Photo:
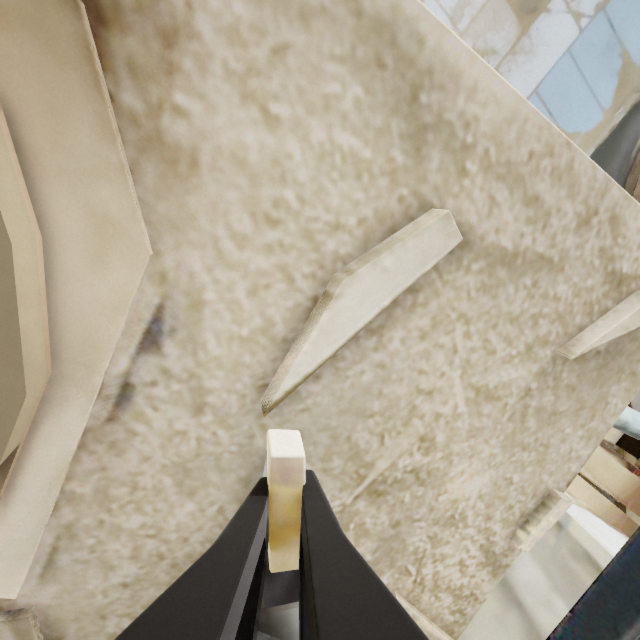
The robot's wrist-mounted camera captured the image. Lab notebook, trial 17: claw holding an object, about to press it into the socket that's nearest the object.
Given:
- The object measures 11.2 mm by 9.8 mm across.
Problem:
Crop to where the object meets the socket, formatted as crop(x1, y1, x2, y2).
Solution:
crop(180, 410, 400, 630)
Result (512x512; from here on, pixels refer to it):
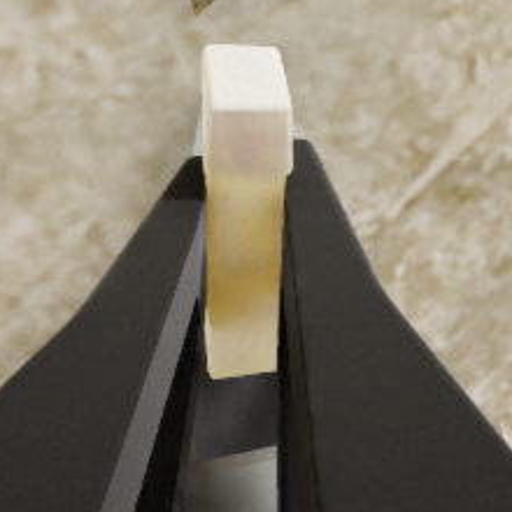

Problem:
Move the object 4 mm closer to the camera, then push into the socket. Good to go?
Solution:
No. Tilt the object's tail end 6 degrees farther from the camera, pivoting on its leading end. Roll it 2 degrees counterclockwise, as seen from its tail end. Then make that move, and slide it straight in.

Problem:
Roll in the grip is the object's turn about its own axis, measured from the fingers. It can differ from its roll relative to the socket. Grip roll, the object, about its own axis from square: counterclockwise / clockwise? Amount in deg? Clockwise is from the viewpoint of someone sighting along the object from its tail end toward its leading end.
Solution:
9 degrees counterclockwise

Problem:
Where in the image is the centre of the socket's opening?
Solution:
(245, 399)

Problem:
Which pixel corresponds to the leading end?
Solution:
(247, 340)

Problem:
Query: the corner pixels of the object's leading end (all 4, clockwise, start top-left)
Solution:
(203, 310), (284, 298), (294, 371), (207, 386)

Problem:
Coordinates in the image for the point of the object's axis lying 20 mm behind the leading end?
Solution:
(247, 237)

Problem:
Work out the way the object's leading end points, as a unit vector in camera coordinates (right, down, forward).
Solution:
[-0.04, 0.91, 0.42]

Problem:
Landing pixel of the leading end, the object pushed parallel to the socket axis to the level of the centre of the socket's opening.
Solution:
(247, 368)

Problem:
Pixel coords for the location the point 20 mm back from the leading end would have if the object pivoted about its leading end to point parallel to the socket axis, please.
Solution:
(248, 223)
